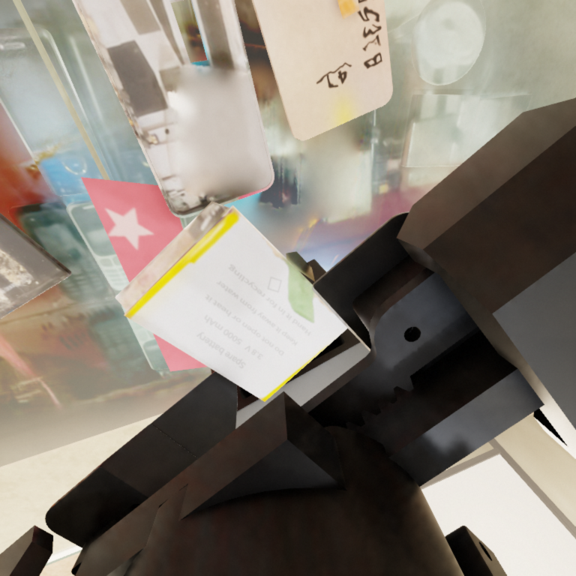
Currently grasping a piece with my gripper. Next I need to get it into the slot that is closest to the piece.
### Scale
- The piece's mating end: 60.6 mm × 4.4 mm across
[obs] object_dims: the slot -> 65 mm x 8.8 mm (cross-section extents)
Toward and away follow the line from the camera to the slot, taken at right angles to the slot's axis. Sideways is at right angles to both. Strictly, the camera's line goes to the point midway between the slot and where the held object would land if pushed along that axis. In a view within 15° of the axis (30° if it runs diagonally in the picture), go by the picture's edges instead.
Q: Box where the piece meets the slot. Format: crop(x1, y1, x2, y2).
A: crop(130, 140, 470, 480)
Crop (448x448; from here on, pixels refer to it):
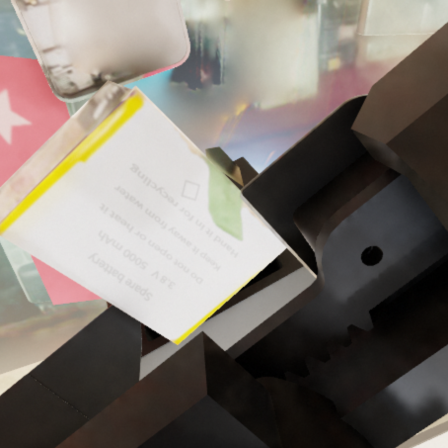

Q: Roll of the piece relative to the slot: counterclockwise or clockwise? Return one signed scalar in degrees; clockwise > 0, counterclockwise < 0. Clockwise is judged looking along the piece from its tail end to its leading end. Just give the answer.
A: 1

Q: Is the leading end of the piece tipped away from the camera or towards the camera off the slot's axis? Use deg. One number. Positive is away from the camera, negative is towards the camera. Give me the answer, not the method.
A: -8

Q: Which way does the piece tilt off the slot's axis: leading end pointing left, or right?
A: right

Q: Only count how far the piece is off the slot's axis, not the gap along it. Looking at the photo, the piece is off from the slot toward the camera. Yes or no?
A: Yes

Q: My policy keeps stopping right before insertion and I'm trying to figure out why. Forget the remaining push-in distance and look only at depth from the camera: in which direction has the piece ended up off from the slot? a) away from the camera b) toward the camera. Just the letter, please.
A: b

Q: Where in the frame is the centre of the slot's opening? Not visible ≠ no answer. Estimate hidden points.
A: (213,296)

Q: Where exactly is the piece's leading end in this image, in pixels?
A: (232,293)

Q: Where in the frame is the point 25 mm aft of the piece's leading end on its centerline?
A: (190,260)

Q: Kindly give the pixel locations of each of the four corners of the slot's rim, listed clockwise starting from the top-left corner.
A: (143,326), (274,253), (284,266), (148,342)

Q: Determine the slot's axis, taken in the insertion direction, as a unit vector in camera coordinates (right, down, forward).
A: [0.33, 0.72, 0.62]

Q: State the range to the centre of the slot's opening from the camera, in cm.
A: 18.3 cm

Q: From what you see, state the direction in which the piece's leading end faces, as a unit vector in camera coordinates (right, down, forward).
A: [0.63, 0.59, 0.50]

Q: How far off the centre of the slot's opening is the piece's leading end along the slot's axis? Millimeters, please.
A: 11 mm

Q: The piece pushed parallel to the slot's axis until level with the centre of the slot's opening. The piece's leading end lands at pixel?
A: (240,308)
